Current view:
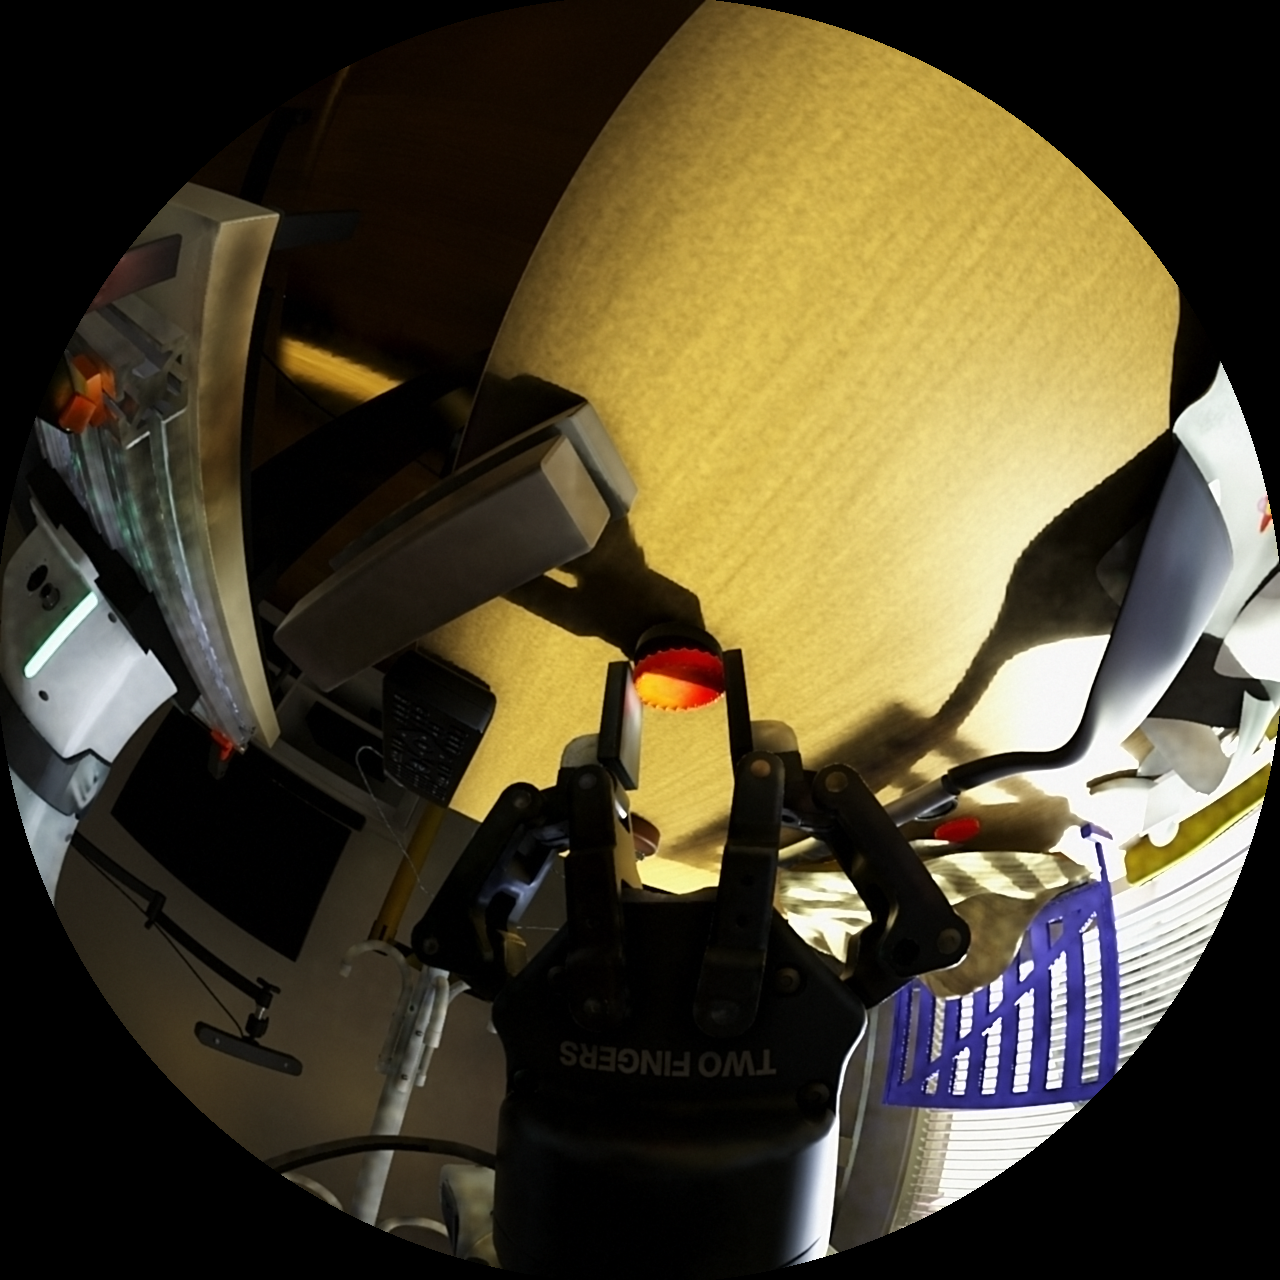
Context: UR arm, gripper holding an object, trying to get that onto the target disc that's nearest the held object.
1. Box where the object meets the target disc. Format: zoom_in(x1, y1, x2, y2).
zoom_in(580, 570, 780, 770)
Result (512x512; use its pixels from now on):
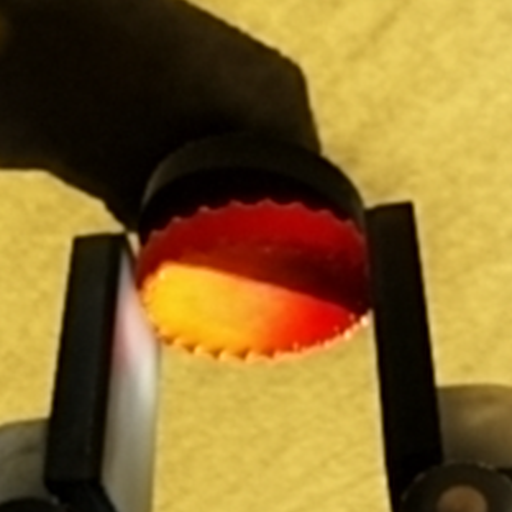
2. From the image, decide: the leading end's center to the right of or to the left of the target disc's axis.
right
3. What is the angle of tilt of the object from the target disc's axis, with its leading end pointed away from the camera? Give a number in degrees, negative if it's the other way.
-8
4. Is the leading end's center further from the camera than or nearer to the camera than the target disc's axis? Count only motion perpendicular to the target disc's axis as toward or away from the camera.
nearer
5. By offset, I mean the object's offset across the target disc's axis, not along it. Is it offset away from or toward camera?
Toward
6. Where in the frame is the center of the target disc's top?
(249, 250)
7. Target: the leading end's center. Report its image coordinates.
(254, 265)
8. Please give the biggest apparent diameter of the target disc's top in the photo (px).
229
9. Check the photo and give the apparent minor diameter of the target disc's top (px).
152
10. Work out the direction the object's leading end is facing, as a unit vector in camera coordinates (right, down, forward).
[0.01, -0.81, 0.58]
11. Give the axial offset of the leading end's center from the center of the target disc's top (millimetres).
6.2
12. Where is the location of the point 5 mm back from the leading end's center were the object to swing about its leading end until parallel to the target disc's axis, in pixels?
(248, 294)
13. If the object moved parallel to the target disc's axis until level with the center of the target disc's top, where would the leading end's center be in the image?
(260, 231)
